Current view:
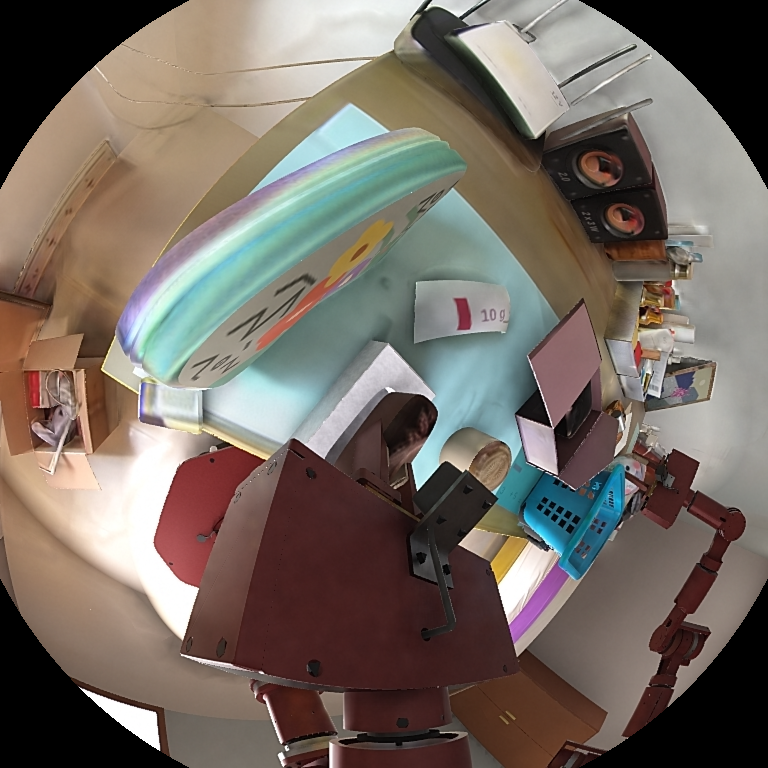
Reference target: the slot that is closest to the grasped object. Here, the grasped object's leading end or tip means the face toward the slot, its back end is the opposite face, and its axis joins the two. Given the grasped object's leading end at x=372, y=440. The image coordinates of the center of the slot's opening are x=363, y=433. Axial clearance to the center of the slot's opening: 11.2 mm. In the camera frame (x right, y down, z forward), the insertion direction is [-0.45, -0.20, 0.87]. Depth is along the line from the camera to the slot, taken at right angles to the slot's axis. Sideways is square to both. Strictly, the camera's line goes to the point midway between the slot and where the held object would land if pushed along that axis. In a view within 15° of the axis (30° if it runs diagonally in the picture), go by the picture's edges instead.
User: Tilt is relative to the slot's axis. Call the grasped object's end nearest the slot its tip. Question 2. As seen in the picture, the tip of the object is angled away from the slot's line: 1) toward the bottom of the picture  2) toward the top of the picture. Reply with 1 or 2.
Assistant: 1
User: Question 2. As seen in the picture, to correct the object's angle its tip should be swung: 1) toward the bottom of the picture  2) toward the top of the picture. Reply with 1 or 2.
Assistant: 2
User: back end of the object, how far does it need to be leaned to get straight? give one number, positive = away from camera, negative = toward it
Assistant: +7.9°
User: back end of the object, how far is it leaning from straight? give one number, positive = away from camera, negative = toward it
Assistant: -7.9°
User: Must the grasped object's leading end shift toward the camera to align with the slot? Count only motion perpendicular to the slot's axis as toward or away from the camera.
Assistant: yes
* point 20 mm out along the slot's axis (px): x=374, y=443
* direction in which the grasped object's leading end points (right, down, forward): [-0.43, -0.03, 0.90]
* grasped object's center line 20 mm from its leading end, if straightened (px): x=384, y=450
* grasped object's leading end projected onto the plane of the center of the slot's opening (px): x=365, y=434
